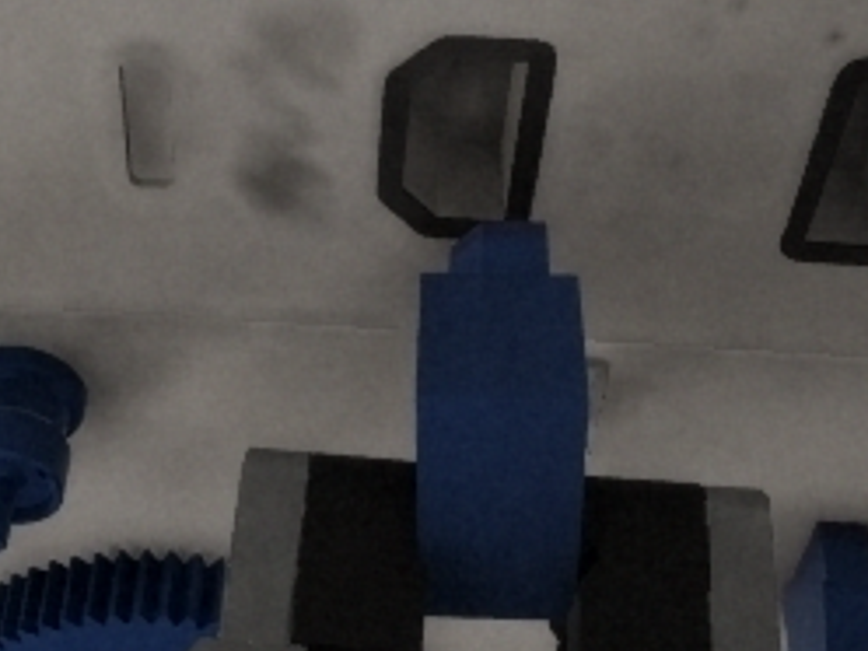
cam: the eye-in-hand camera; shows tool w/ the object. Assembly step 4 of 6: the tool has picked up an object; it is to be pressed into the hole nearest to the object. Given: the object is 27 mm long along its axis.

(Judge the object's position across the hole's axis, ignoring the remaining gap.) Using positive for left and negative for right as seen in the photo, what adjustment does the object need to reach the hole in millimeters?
+2.8 mm

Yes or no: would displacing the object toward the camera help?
Yes

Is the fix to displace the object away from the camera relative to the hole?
No

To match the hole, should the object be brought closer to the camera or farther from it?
Closer

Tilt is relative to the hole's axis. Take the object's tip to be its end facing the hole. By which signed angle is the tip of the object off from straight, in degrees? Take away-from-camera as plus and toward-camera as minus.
+13°

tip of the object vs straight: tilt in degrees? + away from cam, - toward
+13°

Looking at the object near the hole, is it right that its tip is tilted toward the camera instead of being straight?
No
